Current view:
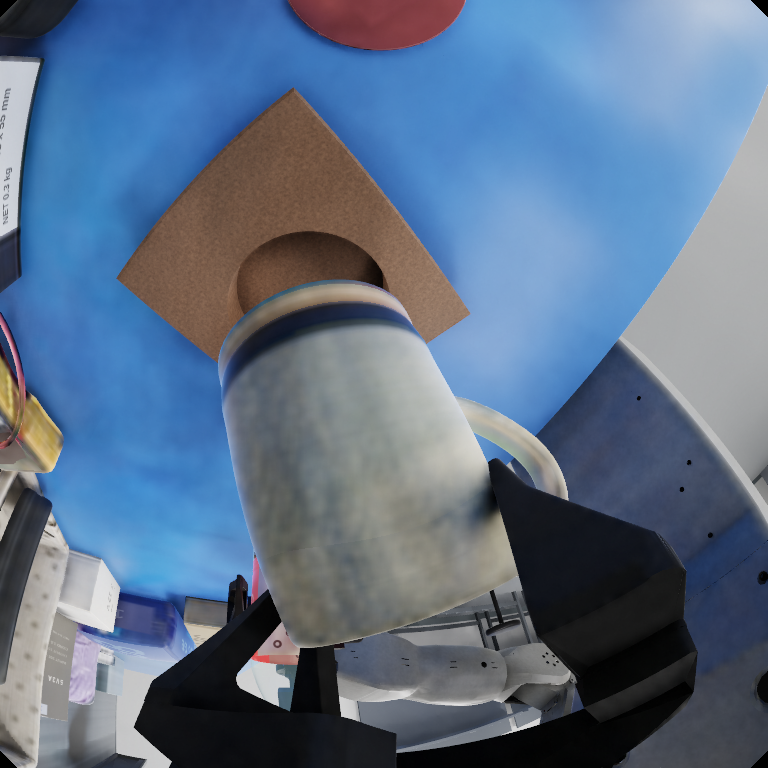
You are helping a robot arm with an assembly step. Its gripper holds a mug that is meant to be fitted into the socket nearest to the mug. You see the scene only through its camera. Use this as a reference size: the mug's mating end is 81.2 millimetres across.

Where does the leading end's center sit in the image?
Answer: (317, 357)
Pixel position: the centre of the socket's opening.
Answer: (308, 311)
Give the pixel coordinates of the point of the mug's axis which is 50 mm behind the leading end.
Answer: (355, 469)
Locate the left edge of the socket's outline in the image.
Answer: (227, 311)
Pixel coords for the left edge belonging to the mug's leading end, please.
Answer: (219, 377)
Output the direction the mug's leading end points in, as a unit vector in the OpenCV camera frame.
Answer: [-0.35, -0.80, 0.49]
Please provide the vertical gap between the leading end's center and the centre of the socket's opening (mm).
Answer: 41 mm
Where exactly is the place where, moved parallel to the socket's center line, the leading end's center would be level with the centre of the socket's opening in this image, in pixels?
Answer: (316, 310)
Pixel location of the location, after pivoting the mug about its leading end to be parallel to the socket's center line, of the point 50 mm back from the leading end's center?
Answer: (320, 452)
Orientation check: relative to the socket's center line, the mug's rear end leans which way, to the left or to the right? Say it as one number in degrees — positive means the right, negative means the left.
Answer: 14
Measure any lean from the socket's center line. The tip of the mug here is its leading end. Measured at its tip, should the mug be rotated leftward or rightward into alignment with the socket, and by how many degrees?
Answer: Rightward, 14°
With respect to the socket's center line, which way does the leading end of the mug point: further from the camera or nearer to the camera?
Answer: Nearer
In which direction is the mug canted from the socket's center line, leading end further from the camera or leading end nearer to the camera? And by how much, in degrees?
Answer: Nearer, 16°
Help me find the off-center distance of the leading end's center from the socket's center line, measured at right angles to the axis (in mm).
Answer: 4 mm
